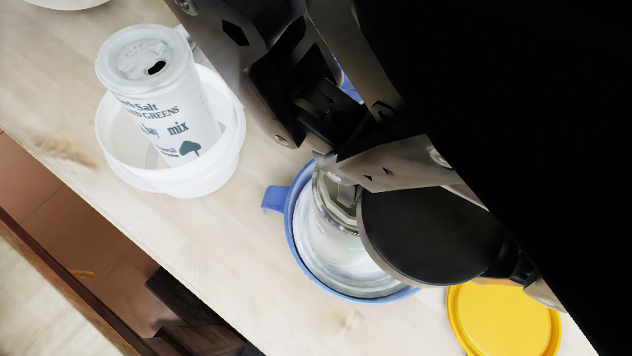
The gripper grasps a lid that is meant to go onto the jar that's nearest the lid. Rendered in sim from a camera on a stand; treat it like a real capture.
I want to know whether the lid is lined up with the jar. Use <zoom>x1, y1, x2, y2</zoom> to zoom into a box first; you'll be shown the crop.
<zoom>230, 36, 550, 356</zoom>
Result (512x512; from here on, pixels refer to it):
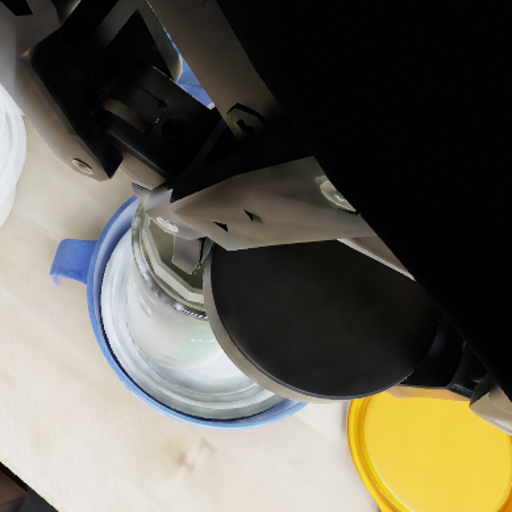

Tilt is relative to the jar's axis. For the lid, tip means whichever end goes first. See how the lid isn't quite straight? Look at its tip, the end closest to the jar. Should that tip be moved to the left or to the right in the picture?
Left

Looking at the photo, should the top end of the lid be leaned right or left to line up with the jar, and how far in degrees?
Right, 2°

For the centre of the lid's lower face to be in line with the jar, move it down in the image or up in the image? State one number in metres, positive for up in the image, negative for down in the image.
0.0230

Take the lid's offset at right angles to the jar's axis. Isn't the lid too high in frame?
No

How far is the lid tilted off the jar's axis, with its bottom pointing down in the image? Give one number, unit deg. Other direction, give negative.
-3

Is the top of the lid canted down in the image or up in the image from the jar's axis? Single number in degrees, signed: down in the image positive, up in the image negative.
3

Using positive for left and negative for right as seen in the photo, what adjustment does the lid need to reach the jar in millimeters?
+16.2 mm

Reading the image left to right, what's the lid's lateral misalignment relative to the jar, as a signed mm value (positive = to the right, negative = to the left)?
+16.2 mm
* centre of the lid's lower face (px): (308, 292)
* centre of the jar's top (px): (223, 222)
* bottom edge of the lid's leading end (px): (320, 403)
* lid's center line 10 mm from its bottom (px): (322, 281)
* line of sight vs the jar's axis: 27°
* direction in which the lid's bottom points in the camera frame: [-0.01, 0.34, 0.94]
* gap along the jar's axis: 0.0124 m
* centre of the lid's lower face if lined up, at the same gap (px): (233, 202)
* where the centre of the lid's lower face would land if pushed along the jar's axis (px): (292, 306)
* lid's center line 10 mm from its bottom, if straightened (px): (323, 278)
